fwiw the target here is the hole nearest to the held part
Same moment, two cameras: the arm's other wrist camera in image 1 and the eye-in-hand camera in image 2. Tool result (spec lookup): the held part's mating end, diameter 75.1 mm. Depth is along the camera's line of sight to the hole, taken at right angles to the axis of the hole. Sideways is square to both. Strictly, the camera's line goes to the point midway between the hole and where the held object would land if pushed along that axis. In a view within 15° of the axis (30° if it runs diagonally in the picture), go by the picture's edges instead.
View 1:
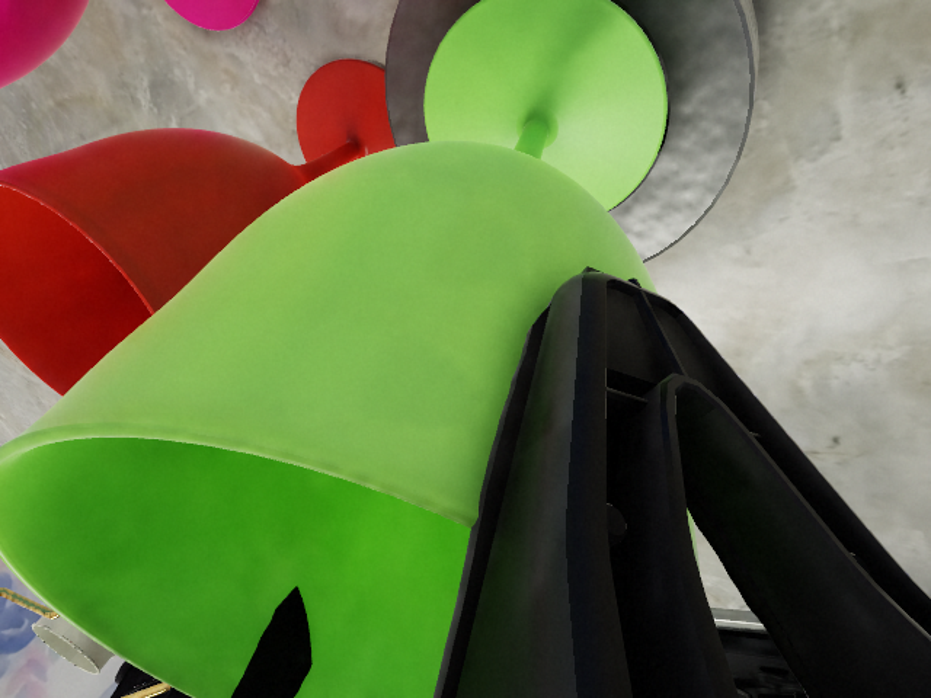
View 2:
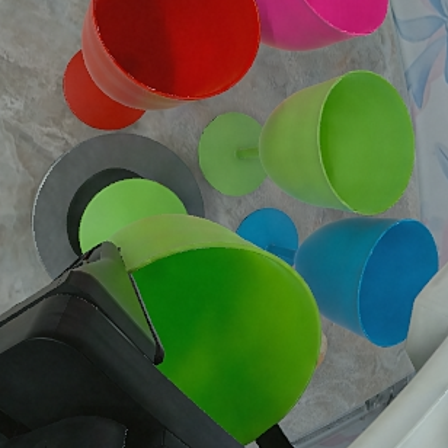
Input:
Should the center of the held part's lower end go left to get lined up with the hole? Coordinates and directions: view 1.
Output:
Yes

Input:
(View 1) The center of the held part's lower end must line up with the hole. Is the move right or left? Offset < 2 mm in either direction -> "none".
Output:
Left

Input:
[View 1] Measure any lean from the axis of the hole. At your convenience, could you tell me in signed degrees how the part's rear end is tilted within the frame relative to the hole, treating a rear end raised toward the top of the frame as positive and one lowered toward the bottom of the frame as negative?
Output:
-5°

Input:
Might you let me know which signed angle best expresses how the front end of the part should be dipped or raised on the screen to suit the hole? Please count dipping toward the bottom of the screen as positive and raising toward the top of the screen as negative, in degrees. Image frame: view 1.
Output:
+5°

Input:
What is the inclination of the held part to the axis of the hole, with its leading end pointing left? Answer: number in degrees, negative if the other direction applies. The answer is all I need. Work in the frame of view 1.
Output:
9

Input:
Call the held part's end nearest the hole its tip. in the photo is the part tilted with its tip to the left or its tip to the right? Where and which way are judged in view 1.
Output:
left

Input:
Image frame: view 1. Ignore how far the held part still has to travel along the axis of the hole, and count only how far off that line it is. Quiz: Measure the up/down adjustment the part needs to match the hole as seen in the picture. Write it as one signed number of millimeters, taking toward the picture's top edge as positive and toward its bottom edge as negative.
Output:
-5 mm
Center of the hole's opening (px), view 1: (548, 115)
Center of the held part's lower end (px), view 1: (540, 119)
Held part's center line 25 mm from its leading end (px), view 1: (527, 153)
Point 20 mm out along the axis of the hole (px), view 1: (530, 131)
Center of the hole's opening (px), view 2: (122, 223)
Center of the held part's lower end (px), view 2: (135, 234)
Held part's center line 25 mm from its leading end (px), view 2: (140, 244)
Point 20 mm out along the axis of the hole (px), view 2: (129, 226)
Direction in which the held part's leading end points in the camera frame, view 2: [-0.18, -0.17, 0.97]
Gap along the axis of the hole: 22 mm
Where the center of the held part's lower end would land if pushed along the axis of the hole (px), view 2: (127, 230)
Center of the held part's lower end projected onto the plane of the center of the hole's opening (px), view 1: (560, 101)

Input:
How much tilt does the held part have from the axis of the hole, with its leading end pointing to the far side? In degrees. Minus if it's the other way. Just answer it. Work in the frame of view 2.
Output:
4
